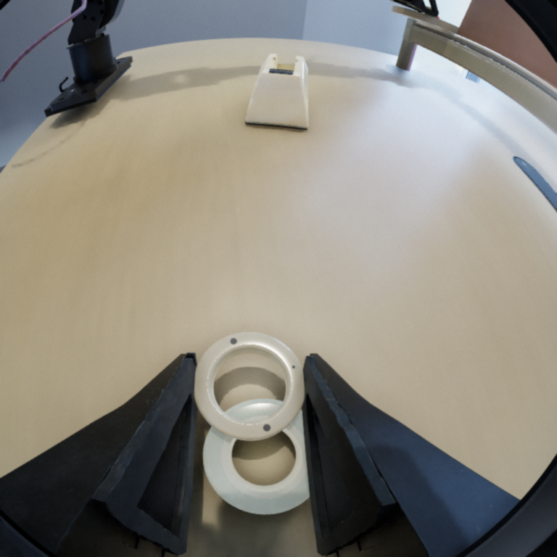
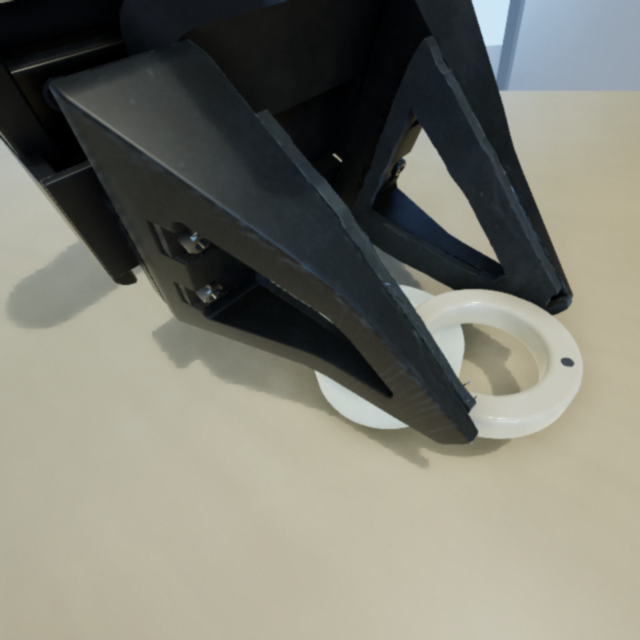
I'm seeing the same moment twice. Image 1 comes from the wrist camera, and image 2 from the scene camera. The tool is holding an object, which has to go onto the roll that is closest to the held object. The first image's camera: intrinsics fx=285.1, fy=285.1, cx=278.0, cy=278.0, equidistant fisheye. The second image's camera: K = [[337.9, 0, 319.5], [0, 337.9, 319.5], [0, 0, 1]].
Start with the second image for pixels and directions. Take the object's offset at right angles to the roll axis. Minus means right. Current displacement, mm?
-24.6 mm

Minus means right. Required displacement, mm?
24.6 mm

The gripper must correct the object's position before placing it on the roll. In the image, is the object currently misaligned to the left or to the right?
To the right

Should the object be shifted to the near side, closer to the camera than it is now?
No
